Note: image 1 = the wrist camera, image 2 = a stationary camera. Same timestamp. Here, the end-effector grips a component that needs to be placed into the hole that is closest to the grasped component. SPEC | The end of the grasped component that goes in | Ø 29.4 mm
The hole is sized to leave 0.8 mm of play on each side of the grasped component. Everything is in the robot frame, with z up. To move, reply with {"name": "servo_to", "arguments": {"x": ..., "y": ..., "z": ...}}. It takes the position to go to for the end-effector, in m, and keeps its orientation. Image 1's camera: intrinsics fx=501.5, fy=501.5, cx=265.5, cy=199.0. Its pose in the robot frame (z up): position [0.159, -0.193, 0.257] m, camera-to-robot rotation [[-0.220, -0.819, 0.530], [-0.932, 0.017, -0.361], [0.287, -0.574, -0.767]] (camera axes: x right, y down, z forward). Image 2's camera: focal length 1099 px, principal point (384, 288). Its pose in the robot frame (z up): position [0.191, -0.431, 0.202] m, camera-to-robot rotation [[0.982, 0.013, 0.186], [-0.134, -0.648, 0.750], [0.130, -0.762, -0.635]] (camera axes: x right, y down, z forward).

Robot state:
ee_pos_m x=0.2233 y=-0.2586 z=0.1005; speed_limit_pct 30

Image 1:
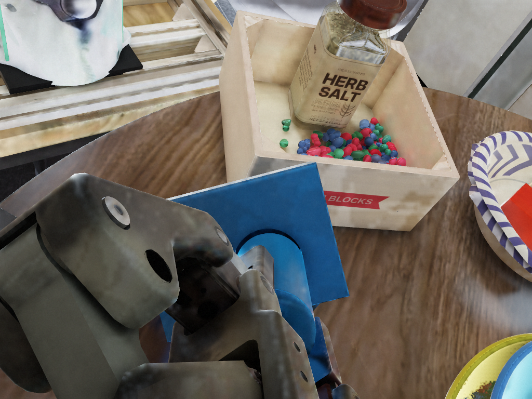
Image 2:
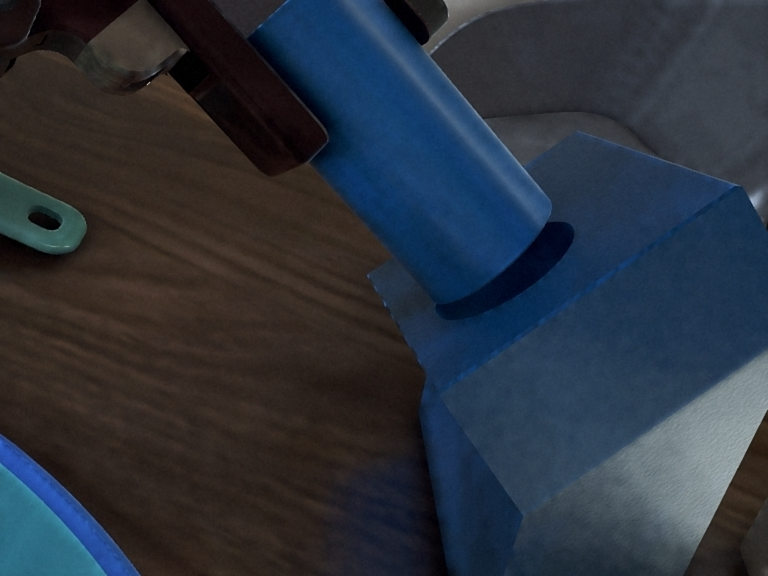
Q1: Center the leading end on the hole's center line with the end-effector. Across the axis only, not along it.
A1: {"name": "servo_to", "arguments": {"x": 0.2234, "y": -0.2580, "z": 0.1002}}
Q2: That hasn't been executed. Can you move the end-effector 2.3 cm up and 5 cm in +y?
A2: {"name": "servo_to", "arguments": {"x": 0.2233, "y": -0.2086, "z": 0.1235}}
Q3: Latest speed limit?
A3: 30%
